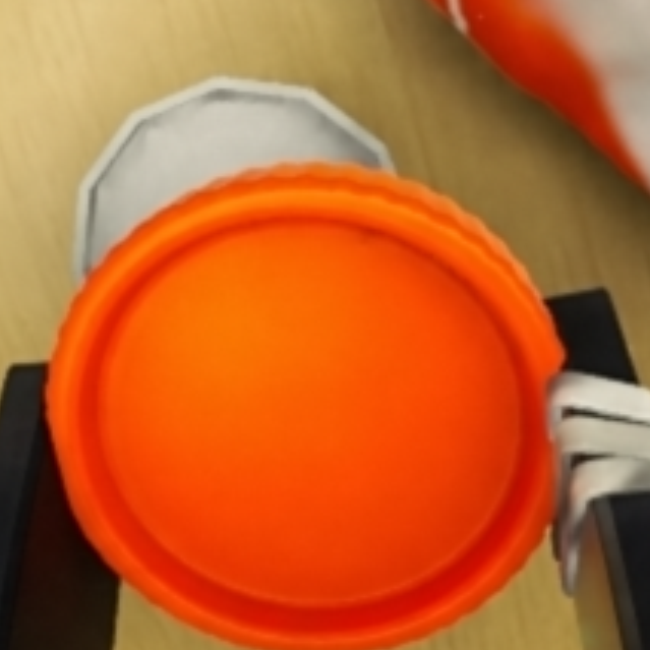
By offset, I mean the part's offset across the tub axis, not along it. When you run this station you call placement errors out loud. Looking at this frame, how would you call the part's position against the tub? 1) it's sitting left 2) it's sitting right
2
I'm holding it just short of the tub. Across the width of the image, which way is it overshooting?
To the right.
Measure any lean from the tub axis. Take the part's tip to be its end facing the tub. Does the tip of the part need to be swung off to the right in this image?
No.
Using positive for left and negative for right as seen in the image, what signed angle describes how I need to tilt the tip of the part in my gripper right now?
7°
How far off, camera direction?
10.1 mm too far from the camera.
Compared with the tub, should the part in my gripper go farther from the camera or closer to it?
It should go closer to the camera.
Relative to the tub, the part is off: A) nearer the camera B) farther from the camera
B
